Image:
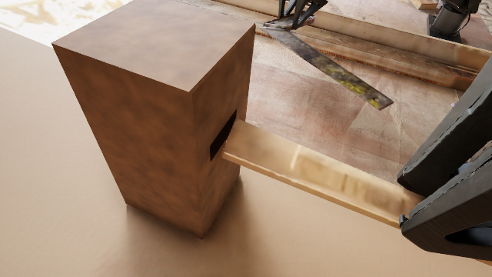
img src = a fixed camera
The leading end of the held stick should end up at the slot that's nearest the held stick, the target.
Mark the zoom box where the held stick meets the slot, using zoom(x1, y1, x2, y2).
zoom(100, 17, 360, 277)
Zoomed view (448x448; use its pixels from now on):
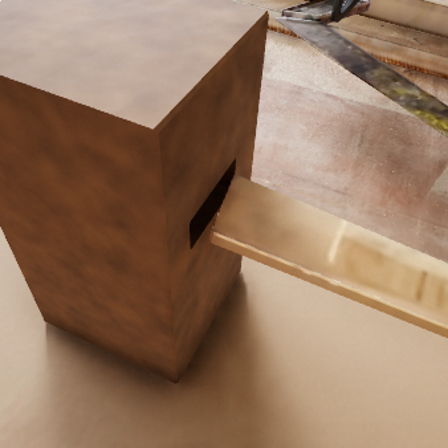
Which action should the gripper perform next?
Tilt the held stick's tail end 7 deg toward the viewer, pivoting on its leading end. Shift the held stick 3 mm away from the viewer. Then push it straight in.
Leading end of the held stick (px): (219,204)
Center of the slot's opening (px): (214,202)
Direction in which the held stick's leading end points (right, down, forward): [-0.93, -0.37, 0.09]
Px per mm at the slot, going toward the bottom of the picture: 4.7
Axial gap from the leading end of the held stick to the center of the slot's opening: 2 mm
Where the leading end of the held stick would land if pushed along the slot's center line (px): (210,201)
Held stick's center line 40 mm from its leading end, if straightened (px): (411,277)
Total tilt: 7 deg
